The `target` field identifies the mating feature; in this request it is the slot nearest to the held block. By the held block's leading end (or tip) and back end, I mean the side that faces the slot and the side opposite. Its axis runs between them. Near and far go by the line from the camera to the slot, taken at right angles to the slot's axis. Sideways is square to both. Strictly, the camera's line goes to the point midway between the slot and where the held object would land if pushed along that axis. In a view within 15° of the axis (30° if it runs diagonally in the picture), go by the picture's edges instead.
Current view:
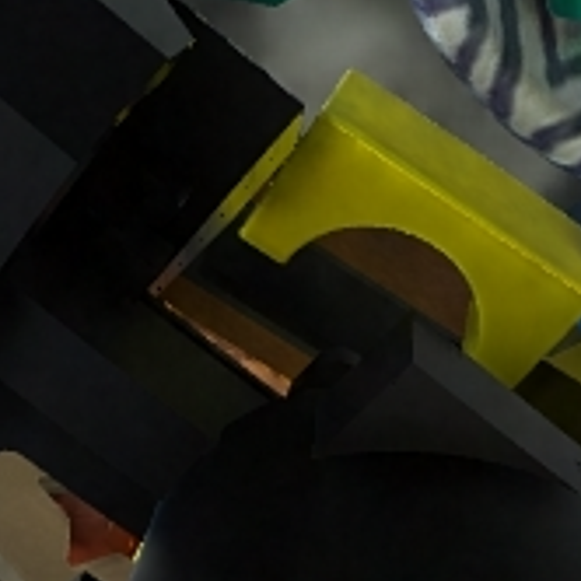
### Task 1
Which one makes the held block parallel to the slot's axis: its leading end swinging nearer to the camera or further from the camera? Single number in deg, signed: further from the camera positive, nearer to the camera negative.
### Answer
-0.7
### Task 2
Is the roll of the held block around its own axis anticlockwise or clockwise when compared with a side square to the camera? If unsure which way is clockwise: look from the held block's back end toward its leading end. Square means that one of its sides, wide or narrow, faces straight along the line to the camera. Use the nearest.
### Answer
anticlockwise
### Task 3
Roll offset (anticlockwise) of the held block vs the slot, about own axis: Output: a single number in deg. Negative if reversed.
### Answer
-2.6
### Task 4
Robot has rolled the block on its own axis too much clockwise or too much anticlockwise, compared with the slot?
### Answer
clockwise
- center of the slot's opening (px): [344, 315]
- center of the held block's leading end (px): [382, 286]
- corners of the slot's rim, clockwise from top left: [235, 198], [467, 349], [461, 439], [195, 272]
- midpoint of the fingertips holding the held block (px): [403, 271]
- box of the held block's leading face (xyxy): [235, 173, 504, 407]
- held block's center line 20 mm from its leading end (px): [439, 216]
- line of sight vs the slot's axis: 58.1°
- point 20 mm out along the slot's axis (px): [400, 249]
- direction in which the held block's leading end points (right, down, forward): [-0.55, 0.70, 0.45]
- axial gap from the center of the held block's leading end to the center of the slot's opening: 10 mm
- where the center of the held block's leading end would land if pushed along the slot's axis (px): [355, 318]
